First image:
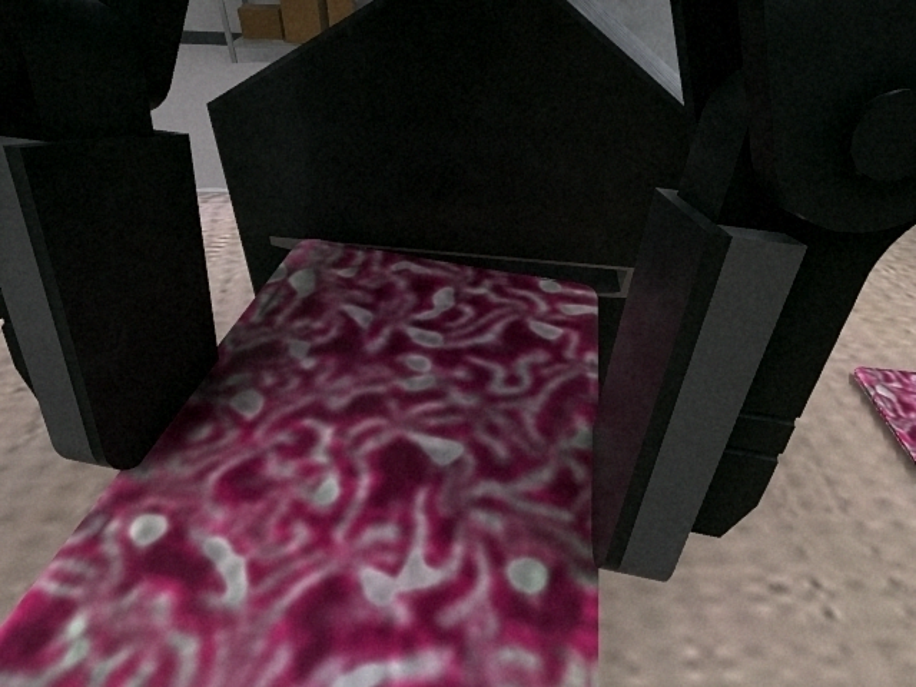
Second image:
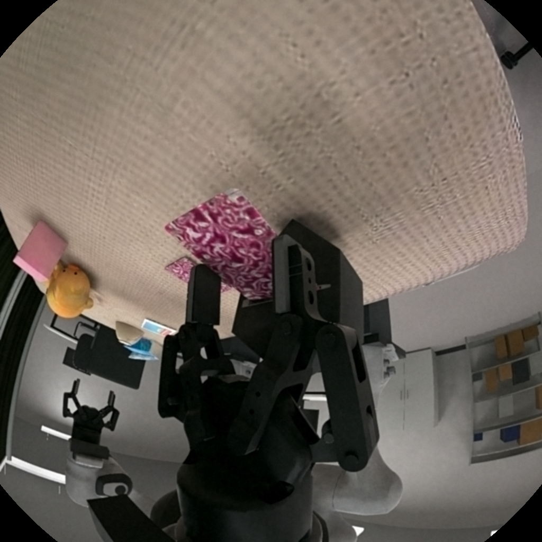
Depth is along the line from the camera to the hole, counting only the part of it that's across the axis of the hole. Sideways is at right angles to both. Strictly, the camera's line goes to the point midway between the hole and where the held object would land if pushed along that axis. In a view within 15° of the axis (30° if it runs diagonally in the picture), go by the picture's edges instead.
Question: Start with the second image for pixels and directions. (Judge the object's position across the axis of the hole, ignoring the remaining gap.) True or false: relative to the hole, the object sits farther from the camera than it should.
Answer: False

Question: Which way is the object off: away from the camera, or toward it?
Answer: toward

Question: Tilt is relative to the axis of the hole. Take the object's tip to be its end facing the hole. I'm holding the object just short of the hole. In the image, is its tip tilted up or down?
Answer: Down
